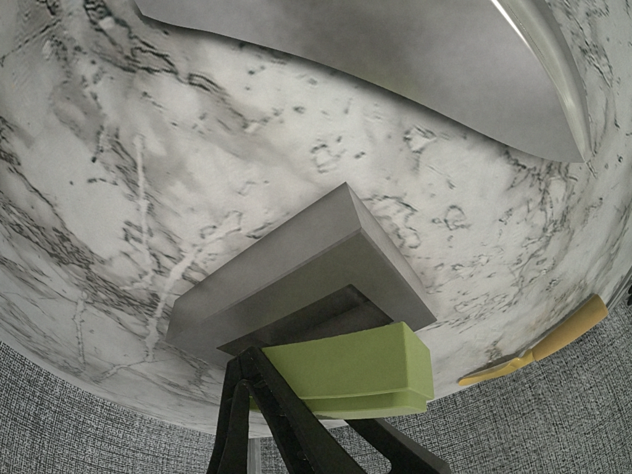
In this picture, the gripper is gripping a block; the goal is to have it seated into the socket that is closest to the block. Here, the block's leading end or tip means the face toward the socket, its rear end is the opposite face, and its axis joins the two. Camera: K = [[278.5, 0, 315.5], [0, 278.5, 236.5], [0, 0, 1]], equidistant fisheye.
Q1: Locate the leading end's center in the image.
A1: (333, 353)
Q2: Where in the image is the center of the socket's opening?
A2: (301, 338)
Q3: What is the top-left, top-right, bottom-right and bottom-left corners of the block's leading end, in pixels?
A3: (242, 349), (403, 320), (430, 349), (292, 370)
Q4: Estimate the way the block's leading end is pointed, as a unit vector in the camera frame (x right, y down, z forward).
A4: [0.06, -0.75, 0.66]
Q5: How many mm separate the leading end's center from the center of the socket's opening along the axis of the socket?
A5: 8.1 mm
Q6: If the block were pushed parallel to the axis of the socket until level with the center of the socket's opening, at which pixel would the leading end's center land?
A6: (331, 334)
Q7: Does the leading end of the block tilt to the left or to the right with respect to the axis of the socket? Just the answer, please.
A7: right
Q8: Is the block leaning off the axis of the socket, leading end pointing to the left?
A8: no
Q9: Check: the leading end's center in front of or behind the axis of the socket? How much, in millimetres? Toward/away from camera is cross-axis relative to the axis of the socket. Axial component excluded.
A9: in front, 0.5 mm
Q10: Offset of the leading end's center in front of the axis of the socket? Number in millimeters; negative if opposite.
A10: 0.5
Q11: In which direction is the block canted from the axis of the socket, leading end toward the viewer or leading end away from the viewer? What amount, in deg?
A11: toward, 6°
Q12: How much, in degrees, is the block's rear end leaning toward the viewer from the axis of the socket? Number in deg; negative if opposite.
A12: -6
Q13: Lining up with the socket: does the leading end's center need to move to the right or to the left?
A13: left
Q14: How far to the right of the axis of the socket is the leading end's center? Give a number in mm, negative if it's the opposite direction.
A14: 11.5
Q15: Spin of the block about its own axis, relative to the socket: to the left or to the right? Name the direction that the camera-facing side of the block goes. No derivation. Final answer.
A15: right
